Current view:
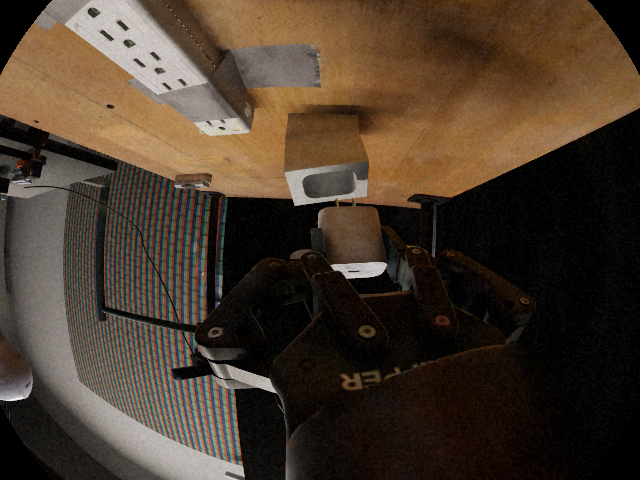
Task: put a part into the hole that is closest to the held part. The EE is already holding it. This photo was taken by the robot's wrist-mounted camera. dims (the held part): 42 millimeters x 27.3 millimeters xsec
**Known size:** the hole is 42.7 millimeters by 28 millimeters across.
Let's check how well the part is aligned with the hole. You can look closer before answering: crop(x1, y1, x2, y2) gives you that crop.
crop(230, 130, 420, 320)
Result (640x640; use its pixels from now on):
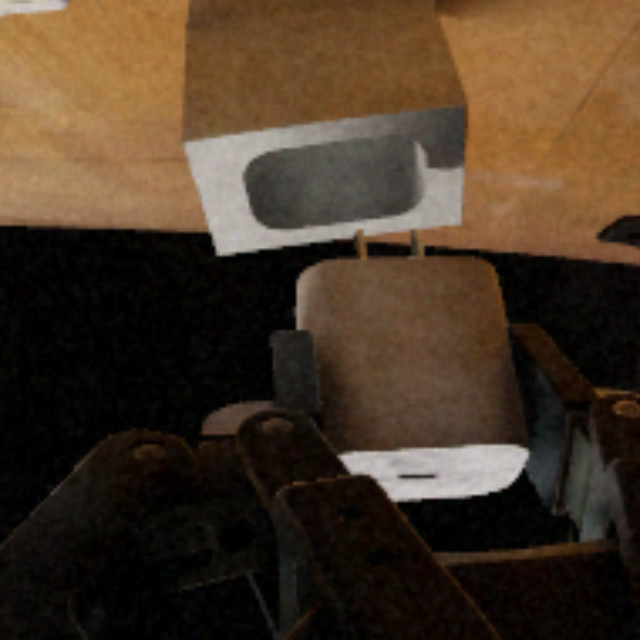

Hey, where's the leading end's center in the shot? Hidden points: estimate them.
x=386, y=233

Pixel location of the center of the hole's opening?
x=336, y=184

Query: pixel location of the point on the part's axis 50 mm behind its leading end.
x=413, y=440

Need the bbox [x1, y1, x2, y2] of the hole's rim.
[243, 135, 426, 230]

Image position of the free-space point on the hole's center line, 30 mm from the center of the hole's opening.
x=350, y=284

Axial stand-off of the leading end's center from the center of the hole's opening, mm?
17.5 mm

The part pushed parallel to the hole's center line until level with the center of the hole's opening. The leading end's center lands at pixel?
x=376, y=178

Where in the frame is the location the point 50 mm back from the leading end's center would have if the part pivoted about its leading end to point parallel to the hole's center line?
x=421, y=432

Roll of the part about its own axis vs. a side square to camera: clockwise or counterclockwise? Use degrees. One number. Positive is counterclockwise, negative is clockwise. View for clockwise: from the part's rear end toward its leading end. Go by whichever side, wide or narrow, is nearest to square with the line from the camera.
-11

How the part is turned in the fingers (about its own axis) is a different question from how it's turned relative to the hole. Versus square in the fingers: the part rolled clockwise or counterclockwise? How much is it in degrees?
0°

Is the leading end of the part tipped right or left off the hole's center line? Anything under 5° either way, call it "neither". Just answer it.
neither

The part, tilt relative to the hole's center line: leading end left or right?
right

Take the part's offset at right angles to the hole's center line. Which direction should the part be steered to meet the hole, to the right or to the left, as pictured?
It should be steered to the left.

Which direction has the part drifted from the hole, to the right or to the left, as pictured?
It has drifted to the right.

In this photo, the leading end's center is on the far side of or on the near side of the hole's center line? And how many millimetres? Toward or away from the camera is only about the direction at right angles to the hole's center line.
near side, 0.2 mm

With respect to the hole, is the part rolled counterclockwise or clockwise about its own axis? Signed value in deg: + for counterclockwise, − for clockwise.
-8

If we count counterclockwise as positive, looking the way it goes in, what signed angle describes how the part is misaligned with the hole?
-8°

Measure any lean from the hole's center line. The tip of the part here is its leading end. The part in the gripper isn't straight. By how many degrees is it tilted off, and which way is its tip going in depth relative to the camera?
3°, tip toward the camera

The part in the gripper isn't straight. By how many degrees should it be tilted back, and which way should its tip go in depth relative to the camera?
3°, tip away from the camera
